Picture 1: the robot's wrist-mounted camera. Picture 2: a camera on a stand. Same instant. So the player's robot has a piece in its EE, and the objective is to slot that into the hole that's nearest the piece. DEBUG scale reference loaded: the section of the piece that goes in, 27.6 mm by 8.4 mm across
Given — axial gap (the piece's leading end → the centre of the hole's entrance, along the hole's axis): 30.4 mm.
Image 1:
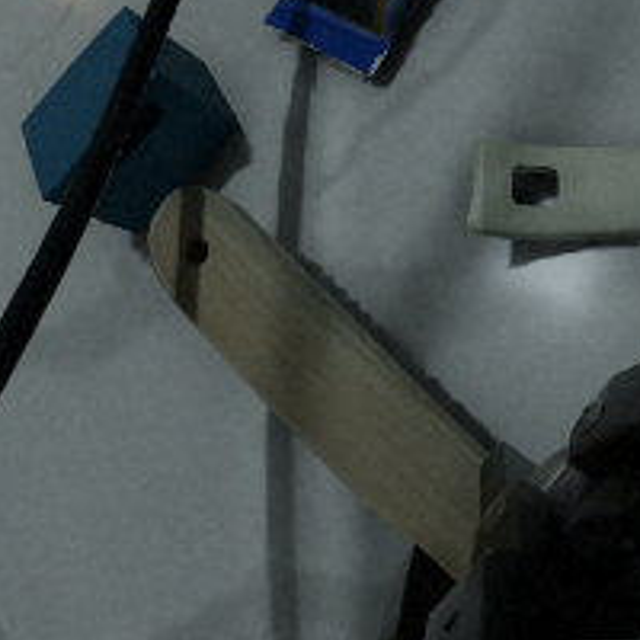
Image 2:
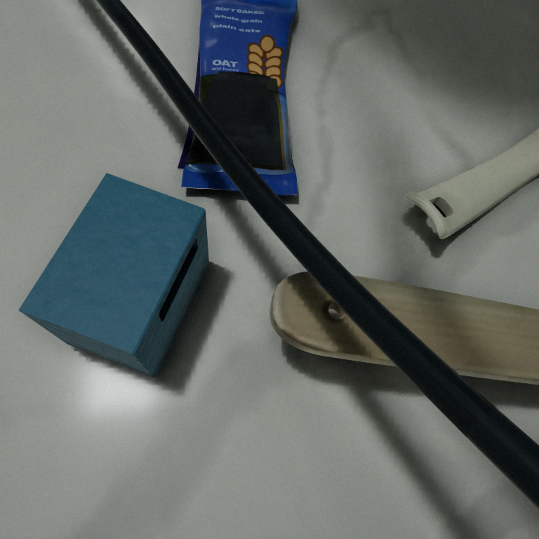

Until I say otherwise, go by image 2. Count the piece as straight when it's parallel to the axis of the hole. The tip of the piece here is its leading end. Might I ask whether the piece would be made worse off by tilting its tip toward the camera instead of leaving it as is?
Yes

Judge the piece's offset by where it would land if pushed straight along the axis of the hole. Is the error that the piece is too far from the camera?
Yes

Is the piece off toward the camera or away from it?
away

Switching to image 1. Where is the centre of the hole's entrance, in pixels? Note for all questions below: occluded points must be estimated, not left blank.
[124, 142]

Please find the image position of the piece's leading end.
[168, 208]

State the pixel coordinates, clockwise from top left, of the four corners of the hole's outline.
[146, 99], [168, 112], [104, 181], [82, 171]

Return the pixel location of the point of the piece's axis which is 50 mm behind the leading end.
[278, 332]

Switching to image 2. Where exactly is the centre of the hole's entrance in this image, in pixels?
[179, 279]

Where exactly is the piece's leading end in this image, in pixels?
[270, 303]

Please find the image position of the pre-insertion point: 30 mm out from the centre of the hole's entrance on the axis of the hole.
[266, 311]

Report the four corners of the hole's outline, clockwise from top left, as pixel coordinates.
[196, 236], [198, 248], [162, 323], [158, 314]

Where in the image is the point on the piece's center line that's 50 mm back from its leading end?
[417, 329]

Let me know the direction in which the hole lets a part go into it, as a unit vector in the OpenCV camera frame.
[-0.94, -0.35, 0.04]

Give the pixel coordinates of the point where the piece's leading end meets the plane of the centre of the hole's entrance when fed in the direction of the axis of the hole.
[184, 271]

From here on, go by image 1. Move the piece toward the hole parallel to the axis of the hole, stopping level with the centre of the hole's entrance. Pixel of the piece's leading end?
[134, 134]

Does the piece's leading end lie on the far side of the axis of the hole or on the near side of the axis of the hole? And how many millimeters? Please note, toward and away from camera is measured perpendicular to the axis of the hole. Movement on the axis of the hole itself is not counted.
Near side, 0.9 mm

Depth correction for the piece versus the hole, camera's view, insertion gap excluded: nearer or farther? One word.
farther
